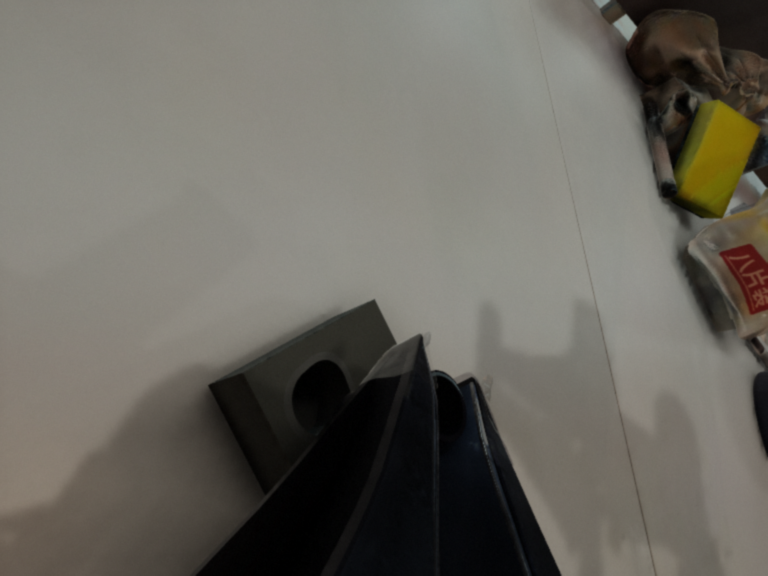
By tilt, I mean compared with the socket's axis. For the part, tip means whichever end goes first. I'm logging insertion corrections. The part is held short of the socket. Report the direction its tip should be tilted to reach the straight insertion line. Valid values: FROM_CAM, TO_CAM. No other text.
FROM_CAM

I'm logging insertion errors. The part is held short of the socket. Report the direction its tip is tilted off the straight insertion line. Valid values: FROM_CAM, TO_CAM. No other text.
TO_CAM

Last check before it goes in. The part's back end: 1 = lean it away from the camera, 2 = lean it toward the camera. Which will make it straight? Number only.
2

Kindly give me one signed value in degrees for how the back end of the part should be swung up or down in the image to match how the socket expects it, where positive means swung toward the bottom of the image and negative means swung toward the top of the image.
+6°

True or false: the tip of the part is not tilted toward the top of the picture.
True

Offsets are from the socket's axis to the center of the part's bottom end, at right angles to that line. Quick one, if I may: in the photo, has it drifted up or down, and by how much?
Down, 8.0 mm

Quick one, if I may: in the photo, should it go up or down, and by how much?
Up, 8.0 mm

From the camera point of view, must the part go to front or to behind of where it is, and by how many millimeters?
To front, 3.8 mm
